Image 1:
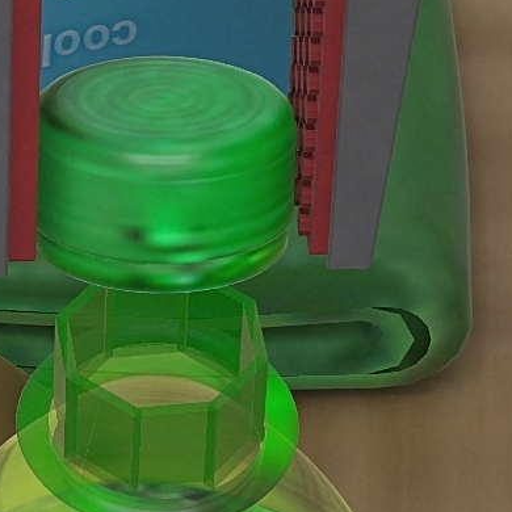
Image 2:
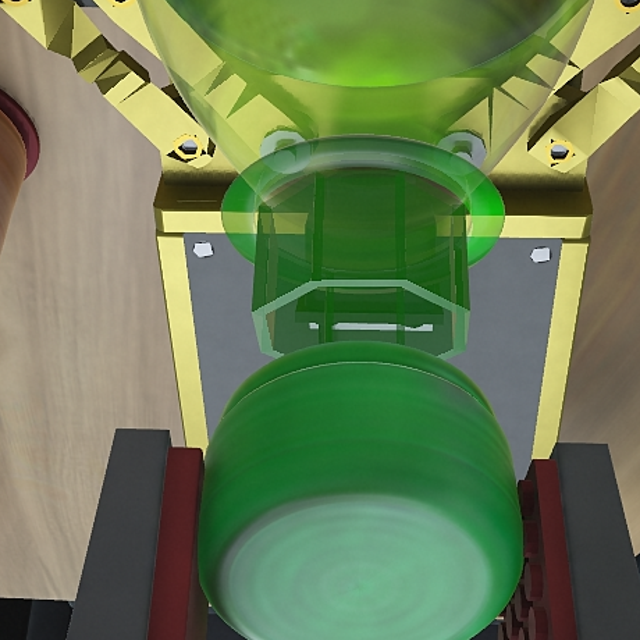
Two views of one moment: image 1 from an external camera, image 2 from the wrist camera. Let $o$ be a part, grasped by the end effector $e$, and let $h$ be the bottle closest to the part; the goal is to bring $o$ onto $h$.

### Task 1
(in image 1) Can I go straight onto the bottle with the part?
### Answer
Not yet. Swing the part's tail end 21 deg closer to the camera, pivoting on its leading end. Move the part 0.22 cm closer to the camera. Then guide it straight on.
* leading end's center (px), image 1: (160, 241)
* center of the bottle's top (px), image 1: (161, 338)
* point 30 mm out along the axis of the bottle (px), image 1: (170, 148)
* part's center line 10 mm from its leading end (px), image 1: (161, 158)
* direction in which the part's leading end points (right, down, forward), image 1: [0.00, 0.91, 0.42]
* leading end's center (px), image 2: (357, 442)
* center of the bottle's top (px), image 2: (361, 332)
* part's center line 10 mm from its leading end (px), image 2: (358, 522)
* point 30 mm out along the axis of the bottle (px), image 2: (359, 618)
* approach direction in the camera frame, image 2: [0.01, -0.85, 0.53]
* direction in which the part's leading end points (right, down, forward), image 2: [-0.01, -0.60, 0.80]
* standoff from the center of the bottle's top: 1.34 cm
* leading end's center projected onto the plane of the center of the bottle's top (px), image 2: (359, 322)
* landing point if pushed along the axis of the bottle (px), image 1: (156, 324)
